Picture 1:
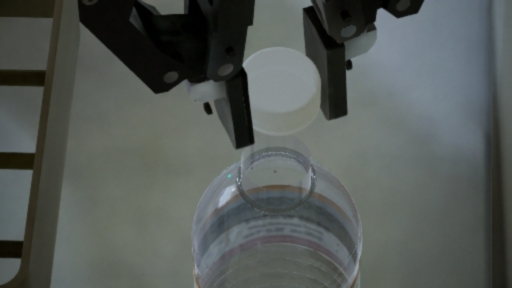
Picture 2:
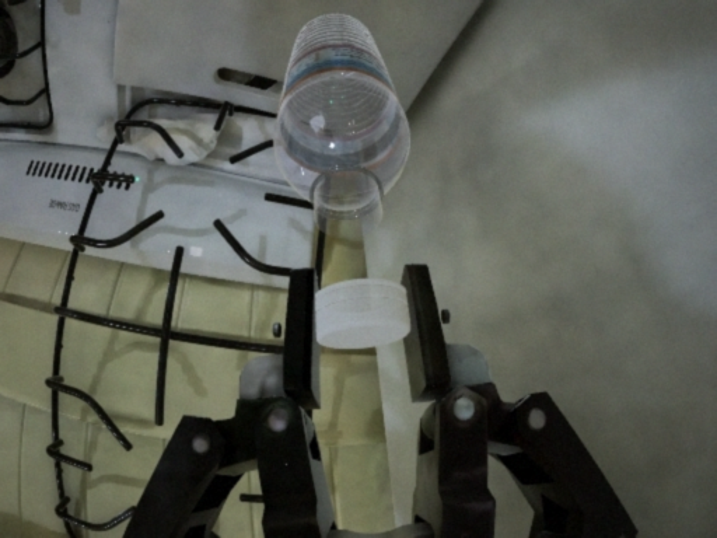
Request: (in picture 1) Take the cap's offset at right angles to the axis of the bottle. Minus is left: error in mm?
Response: 0.7 mm

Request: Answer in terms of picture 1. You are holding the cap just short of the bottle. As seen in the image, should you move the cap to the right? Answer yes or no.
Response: No

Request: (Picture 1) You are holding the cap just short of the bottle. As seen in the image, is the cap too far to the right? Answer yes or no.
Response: Yes

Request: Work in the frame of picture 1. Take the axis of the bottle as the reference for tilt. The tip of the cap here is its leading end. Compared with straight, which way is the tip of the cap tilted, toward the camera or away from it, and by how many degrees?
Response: Away from the camera, 5°

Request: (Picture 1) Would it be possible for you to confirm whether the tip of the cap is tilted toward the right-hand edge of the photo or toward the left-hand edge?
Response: It is tilted toward the left-hand edge.

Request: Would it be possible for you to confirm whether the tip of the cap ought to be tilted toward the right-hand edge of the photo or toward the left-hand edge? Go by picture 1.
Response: It ought to be tilted toward the right-hand edge.
